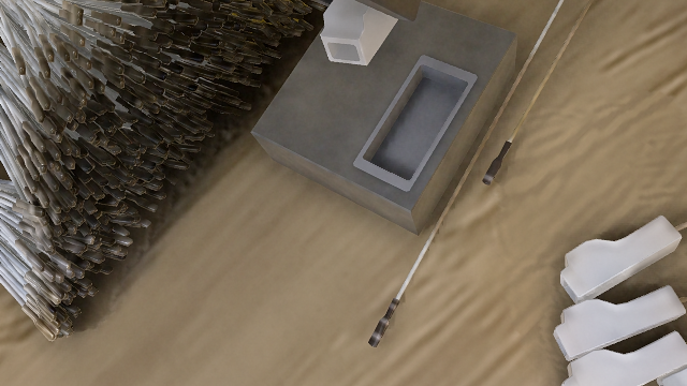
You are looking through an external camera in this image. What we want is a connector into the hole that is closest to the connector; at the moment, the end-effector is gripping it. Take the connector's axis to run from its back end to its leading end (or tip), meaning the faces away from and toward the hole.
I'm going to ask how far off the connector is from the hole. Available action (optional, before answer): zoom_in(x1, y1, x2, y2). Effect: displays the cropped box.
zoom_in(240, 0, 540, 300)
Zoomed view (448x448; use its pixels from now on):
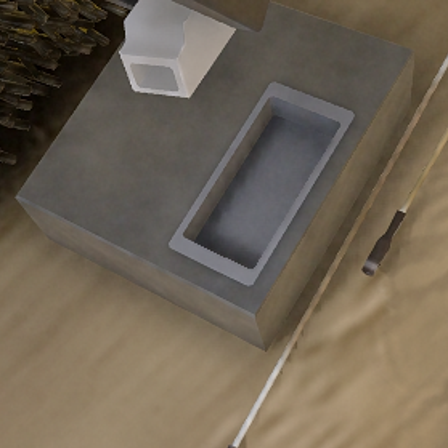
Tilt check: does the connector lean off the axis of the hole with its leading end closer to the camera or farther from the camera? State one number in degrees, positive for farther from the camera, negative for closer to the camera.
-18
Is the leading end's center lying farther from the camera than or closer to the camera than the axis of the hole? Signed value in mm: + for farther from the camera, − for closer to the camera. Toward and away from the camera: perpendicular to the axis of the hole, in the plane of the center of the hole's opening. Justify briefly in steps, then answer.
Leading end at (201, 39), hole at (261, 179)
Gap along the axis ≈ 25.7 mm
Pushed straight in, it lands at (225, 129)
Its miss has a component of 57.8 px farther from the camera
Scale that way ≈ 4.9 px/mm
Offset = 57.8 / 4.9 = 11.8 mm
Final answer: 11.8
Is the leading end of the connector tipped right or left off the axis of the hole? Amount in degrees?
0 degrees
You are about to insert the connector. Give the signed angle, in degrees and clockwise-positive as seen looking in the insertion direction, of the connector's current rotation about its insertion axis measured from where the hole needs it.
-8°
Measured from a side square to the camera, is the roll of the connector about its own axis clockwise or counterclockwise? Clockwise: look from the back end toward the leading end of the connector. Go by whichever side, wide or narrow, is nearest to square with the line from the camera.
Clockwise
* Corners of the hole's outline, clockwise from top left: (270, 95), (342, 123), (252, 270), (181, 236)
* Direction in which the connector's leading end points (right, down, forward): [0.27, 0.62, 0.74]
